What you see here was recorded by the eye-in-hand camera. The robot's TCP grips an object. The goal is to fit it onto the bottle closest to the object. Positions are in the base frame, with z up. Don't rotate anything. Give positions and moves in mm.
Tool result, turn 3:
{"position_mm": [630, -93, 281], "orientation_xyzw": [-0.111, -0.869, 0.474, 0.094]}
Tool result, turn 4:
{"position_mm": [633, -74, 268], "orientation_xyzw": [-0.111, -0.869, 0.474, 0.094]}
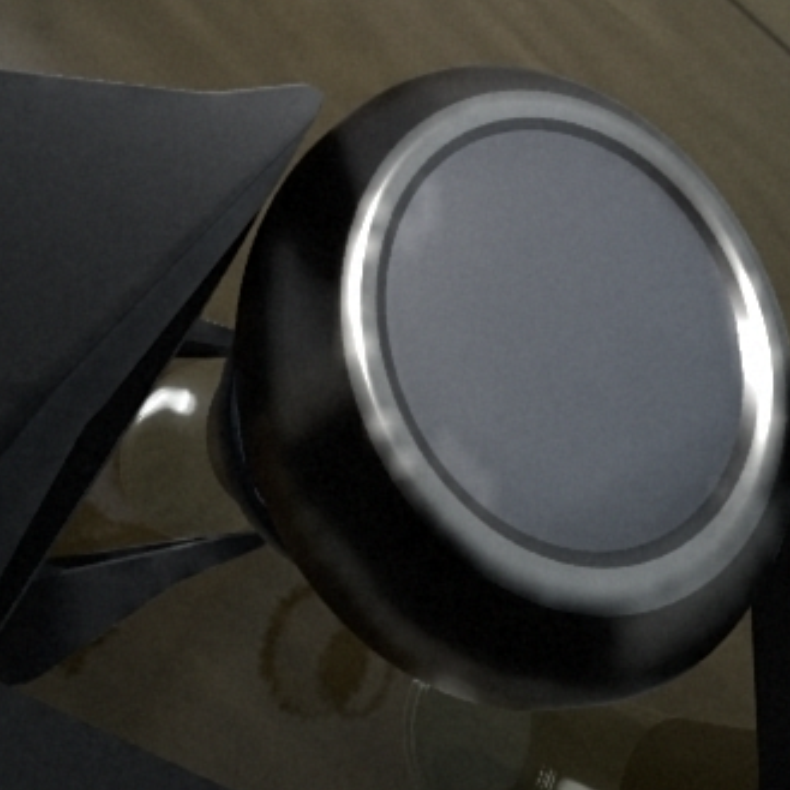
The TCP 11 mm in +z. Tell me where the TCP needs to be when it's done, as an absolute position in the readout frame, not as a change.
[633, -74, 279]
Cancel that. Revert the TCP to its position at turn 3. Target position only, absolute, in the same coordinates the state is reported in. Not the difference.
[630, -93, 281]
